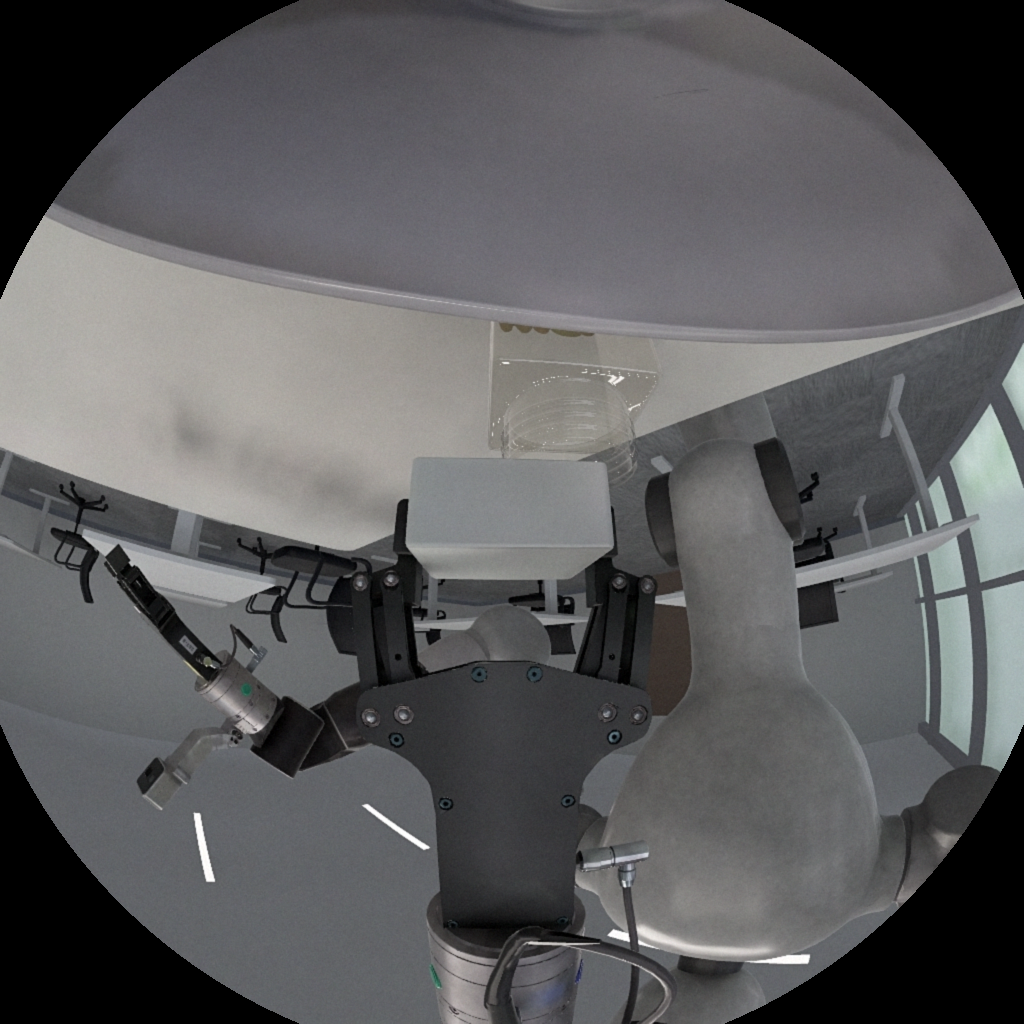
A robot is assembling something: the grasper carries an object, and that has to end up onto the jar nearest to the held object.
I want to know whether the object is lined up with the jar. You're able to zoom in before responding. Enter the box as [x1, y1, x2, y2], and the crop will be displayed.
[370, 370, 810, 810]
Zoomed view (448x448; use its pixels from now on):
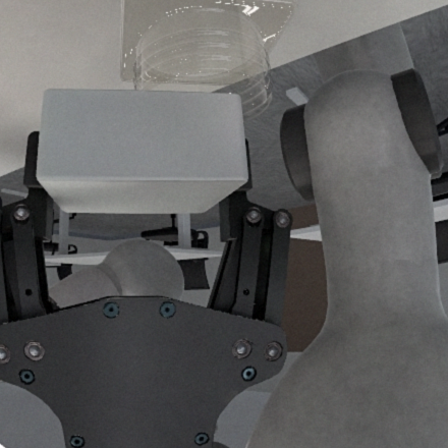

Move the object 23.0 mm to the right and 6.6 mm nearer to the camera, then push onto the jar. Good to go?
Yes. It's already straight, so go ahead.

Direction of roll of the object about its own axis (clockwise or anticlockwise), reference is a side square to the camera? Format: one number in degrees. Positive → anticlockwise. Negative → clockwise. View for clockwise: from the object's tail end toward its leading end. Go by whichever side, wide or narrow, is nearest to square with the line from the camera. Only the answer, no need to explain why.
-3

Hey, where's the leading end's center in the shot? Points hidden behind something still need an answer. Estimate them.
[138, 126]

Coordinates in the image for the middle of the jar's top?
[204, 105]

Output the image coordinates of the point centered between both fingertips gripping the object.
[138, 153]

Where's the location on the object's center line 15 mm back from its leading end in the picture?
[138, 168]

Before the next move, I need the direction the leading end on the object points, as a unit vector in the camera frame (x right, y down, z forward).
[-0.01, -0.95, 0.32]

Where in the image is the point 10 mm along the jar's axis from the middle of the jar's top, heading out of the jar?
[207, 133]

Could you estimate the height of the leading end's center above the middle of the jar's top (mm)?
4.0

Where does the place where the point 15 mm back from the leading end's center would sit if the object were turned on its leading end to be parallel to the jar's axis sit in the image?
[138, 168]

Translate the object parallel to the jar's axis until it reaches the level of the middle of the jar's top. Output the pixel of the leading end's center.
[138, 116]

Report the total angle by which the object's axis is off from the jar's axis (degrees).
2
